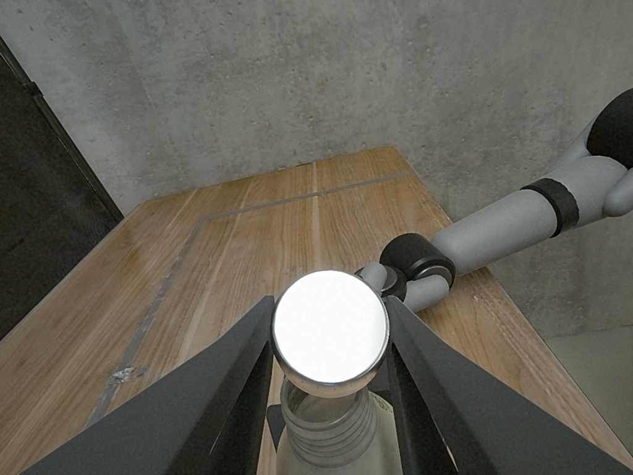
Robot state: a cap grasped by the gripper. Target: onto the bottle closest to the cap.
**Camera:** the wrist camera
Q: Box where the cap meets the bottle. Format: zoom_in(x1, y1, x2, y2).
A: zoom_in(240, 230, 450, 440)
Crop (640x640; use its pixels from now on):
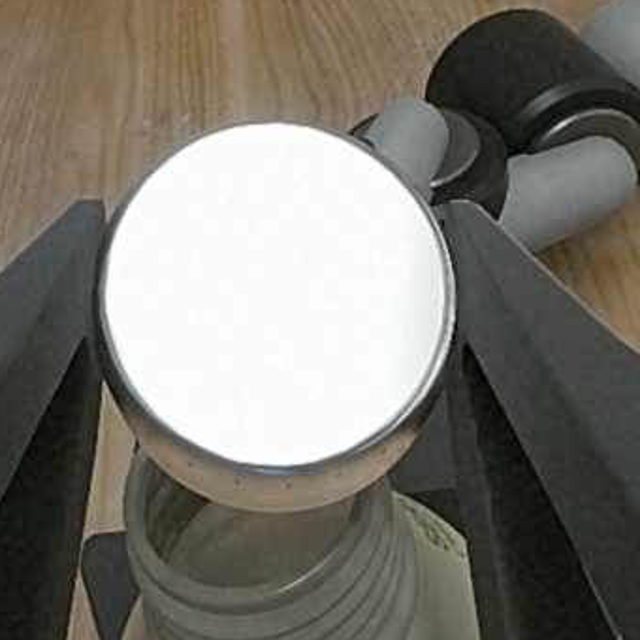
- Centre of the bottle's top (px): [245, 474]
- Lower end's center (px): [273, 327]
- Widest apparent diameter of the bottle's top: 263 px
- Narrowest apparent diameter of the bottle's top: 221 px
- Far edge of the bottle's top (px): [218, 377]
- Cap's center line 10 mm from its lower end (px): [273, 300]
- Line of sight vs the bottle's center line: 38°
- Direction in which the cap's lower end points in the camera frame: [0.03, 0.53, 0.85]
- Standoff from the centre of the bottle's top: 26 mm
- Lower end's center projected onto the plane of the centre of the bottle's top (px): [314, 469]
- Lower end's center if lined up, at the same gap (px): [198, 335]

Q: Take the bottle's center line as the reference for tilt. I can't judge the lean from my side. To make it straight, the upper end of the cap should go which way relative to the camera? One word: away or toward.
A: away

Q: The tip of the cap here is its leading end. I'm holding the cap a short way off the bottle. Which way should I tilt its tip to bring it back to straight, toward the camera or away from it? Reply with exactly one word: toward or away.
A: toward

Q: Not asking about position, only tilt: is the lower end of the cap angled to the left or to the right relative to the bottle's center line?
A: Left

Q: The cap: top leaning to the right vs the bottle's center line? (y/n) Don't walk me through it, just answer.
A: Yes

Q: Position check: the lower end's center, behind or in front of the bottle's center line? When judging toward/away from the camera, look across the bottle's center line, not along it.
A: In front

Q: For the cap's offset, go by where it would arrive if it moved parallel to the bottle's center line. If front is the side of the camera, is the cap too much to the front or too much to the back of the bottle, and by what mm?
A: Too much to the front, 3 mm.
